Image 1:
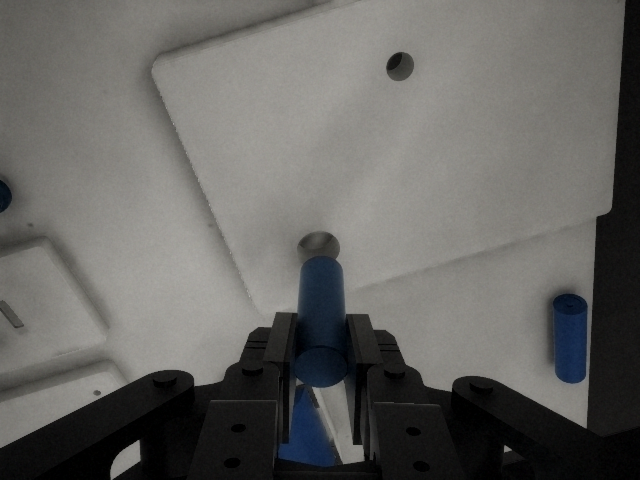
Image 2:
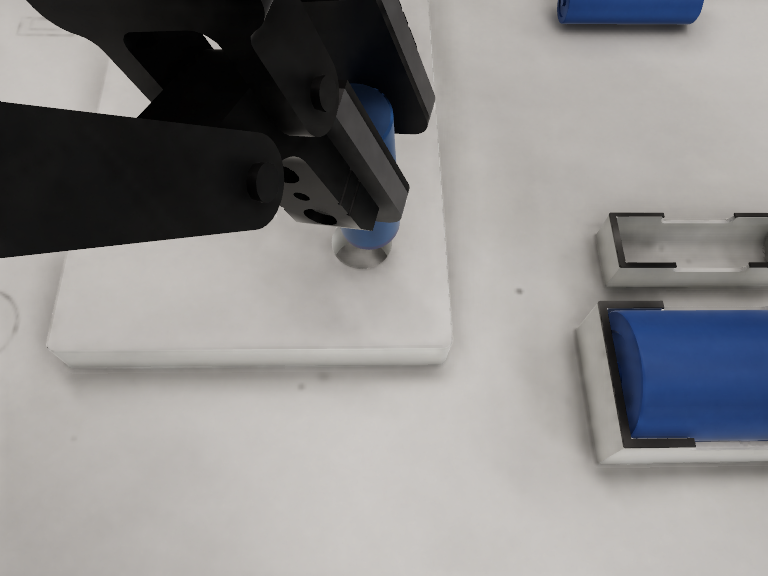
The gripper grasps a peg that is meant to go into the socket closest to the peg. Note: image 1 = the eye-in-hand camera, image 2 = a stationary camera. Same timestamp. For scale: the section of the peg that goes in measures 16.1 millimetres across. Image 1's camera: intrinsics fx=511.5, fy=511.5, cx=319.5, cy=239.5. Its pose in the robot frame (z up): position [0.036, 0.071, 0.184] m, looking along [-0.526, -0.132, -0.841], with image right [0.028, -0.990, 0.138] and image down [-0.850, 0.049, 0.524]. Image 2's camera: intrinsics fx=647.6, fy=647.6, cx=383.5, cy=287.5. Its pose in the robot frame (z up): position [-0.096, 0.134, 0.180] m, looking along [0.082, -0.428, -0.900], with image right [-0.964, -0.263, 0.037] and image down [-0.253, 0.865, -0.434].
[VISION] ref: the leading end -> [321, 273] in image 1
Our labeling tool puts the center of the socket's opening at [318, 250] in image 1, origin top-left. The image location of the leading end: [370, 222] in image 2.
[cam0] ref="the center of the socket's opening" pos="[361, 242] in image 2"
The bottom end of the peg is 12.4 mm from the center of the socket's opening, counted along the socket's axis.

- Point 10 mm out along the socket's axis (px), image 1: [321, 264]
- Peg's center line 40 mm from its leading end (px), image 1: [321, 344]
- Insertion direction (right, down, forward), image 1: [-0.14, -0.52, 0.84]
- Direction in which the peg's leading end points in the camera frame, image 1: [0.01, -0.47, 0.88]
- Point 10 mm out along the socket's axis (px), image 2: [362, 223]
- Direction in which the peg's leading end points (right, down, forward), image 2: [0.06, 0.32, 0.95]
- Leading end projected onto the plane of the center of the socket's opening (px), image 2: [369, 245]
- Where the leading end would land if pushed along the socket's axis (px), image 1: [317, 255]
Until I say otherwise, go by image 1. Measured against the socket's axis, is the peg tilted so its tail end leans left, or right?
Left
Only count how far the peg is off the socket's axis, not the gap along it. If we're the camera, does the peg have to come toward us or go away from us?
toward us
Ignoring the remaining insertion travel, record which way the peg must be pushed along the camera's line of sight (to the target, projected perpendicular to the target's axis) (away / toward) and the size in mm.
Toward, 2.2 mm
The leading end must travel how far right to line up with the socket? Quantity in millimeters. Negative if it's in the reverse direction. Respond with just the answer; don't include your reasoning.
+0.9
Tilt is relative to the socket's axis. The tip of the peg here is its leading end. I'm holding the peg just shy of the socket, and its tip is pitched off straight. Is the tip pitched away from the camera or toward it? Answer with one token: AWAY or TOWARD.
AWAY
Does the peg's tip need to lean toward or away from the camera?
It needs to lean toward the camera.
